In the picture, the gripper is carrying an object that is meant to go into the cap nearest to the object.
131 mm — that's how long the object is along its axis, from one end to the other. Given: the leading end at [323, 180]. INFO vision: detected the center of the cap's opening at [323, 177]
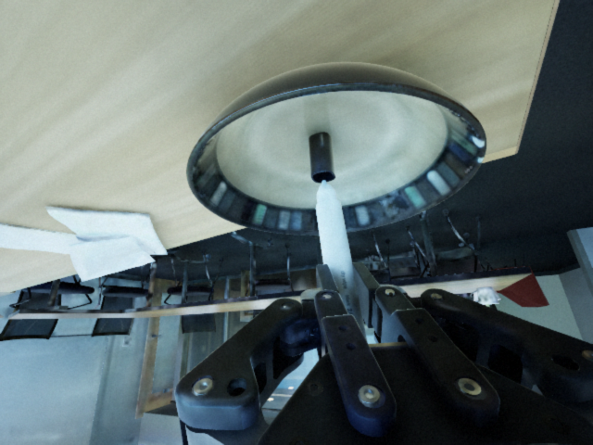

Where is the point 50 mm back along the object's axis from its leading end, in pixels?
[333, 237]
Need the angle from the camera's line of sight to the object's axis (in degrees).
49 degrees
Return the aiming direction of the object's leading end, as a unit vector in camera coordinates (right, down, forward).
[-0.07, -0.84, 0.54]
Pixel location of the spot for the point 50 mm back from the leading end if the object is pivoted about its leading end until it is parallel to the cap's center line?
[329, 243]
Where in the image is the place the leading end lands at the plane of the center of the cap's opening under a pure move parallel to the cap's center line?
[323, 178]
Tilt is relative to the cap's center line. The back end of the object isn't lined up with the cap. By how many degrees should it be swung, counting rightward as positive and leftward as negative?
-3°
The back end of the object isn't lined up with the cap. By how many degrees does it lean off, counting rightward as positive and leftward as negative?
+3°
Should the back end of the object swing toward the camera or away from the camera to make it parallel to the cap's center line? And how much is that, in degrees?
away, 12 degrees
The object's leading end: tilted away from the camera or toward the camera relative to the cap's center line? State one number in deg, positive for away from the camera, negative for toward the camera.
12
